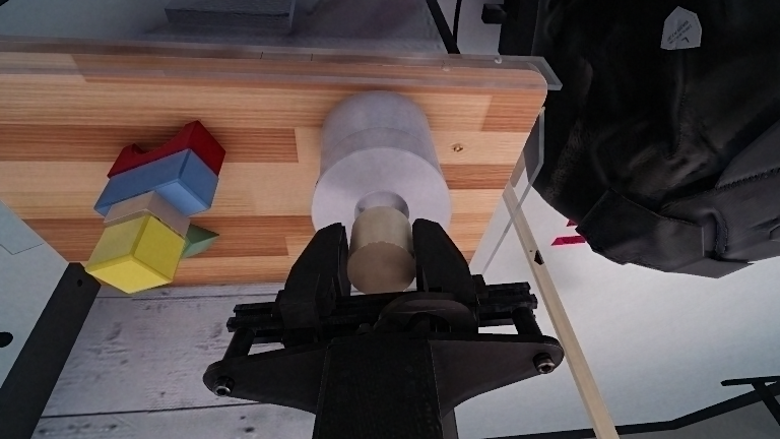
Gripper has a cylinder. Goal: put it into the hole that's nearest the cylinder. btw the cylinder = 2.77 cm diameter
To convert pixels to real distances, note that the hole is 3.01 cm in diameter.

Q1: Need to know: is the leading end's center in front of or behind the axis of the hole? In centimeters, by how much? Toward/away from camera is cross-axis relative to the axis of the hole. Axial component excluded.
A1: 0.80 cm in front

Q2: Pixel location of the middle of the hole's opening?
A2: (381, 214)

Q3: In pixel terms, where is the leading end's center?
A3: (381, 232)

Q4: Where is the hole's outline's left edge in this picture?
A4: (354, 215)

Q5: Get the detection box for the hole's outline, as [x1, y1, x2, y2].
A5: [354, 189, 409, 238]

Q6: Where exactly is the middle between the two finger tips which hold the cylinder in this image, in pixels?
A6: (381, 242)

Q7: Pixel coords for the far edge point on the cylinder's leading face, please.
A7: (382, 256)

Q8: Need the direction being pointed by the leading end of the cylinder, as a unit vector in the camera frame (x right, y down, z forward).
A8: [-0.02, -0.49, 0.87]

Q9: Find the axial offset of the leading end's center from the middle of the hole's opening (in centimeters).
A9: 3.07

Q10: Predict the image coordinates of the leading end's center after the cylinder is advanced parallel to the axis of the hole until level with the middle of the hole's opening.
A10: (381, 201)
